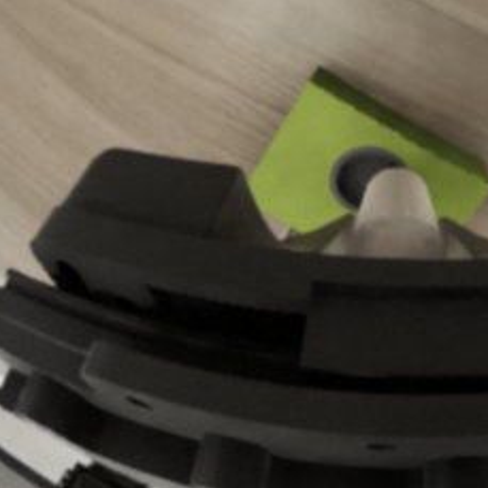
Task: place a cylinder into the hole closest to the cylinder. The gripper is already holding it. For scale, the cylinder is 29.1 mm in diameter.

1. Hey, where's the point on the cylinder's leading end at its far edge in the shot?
(395, 226)
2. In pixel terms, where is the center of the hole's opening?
(370, 182)
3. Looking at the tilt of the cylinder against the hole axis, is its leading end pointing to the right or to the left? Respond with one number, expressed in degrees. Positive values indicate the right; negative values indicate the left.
1
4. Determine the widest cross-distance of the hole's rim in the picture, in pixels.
68 px
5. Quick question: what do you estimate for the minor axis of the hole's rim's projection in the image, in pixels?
58 px
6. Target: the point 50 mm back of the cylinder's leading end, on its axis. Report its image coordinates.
(396, 225)
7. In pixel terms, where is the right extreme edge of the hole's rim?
(404, 184)
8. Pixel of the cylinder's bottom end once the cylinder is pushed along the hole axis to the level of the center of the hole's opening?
(396, 182)
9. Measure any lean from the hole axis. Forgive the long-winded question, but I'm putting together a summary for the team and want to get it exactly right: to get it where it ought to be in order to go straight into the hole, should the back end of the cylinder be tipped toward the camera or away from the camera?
Away
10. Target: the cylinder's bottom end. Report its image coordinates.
(396, 197)
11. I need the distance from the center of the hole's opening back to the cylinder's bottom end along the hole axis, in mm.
15.8 mm
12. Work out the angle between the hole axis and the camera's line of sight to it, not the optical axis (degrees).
28°
